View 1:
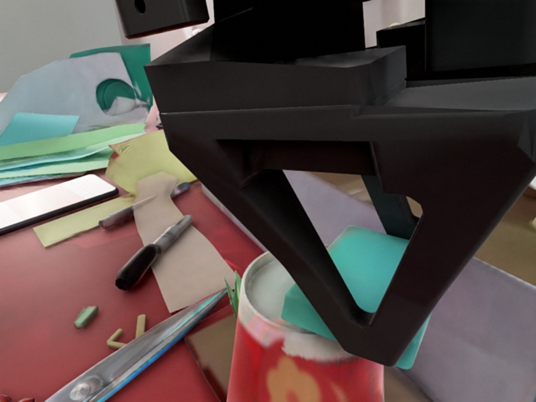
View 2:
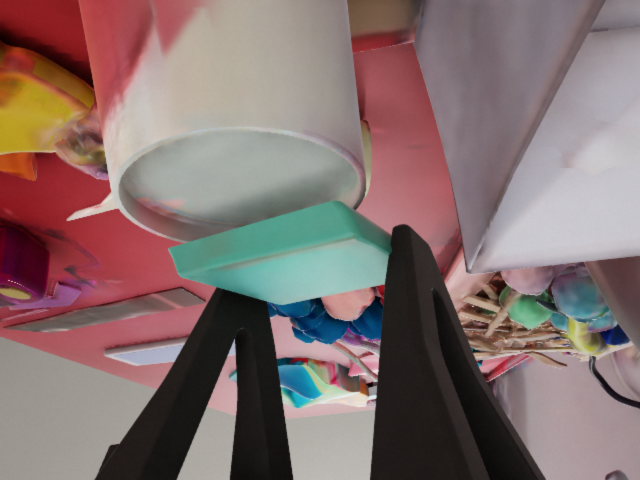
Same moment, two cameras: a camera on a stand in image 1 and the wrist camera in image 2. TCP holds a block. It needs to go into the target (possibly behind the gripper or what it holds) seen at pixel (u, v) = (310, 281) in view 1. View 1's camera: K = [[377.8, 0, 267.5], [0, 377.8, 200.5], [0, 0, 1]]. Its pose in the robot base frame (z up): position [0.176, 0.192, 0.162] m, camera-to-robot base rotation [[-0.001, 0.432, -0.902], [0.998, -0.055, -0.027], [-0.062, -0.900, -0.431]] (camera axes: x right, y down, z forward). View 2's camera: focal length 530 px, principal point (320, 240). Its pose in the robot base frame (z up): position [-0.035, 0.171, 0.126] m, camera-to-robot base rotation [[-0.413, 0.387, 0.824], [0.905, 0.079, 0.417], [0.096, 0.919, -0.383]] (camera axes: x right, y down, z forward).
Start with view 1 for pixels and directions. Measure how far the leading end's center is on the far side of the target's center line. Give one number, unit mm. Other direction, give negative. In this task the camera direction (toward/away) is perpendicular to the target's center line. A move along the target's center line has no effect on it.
-10.6
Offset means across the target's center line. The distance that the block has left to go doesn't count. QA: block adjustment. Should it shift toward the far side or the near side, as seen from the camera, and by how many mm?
Far side, 10.6 mm
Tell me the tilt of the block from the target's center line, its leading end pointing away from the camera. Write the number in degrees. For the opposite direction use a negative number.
2
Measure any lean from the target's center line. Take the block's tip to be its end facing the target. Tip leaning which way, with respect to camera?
Away from the camera.
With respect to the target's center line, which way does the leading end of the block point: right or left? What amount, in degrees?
right, 1 degree
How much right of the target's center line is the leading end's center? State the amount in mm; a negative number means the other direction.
19.5
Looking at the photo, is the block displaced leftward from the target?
No
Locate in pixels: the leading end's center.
(366, 295)
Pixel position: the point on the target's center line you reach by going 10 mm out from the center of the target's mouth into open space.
(310, 258)
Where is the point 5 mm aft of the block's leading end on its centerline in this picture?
(367, 283)
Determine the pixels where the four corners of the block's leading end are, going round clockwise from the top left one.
(339, 245), (446, 273), (410, 374), (279, 319)
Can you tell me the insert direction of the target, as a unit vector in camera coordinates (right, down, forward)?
[0.06, 0.90, 0.43]
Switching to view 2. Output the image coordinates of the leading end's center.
(294, 246)
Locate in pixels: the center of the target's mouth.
(242, 200)
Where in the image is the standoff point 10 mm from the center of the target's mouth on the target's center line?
(244, 243)
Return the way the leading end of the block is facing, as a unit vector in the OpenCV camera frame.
[-0.06, -0.93, 0.37]
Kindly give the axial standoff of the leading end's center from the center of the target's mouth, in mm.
3.7 mm
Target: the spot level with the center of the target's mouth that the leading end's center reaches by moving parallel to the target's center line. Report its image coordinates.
(293, 233)
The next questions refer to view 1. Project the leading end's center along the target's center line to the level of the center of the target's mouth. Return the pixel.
(366, 304)
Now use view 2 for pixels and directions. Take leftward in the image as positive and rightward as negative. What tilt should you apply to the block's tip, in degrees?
2°
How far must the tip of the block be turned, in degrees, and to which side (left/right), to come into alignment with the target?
2 degrees, left
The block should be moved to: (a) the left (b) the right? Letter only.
a
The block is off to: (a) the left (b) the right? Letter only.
b
